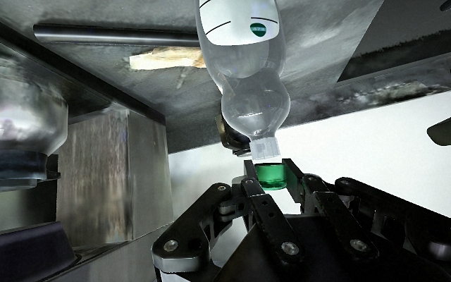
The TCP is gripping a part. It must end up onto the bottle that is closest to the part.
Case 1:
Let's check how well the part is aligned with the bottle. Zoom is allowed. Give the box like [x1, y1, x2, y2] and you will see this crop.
[230, 120, 330, 220]
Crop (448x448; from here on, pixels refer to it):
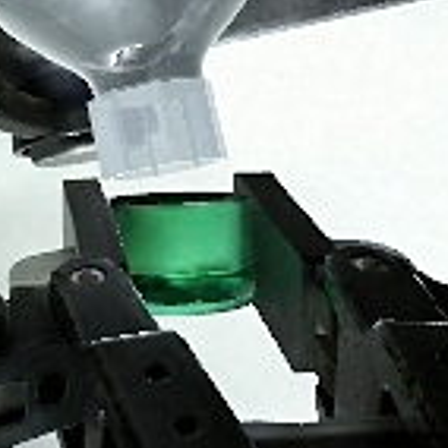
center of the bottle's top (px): (165, 170)
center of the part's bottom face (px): (169, 197)
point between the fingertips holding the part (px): (164, 221)
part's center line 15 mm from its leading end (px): (174, 274)
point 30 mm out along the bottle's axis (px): (197, 324)
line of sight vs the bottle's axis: 85°
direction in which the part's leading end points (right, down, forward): [-0.06, -1.00, 0.05]
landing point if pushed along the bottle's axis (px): (163, 169)

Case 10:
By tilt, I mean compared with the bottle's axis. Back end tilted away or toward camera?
away

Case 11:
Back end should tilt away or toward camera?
toward

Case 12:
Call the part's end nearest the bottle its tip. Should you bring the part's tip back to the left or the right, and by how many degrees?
The left, 8°

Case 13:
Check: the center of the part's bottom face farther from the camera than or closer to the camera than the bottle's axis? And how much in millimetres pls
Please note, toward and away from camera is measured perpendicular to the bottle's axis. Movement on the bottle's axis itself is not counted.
Can't tell exactly from this view: probably between 19.0 mm closer and 9.0 mm farther. I'd look again from closer, or from another side.
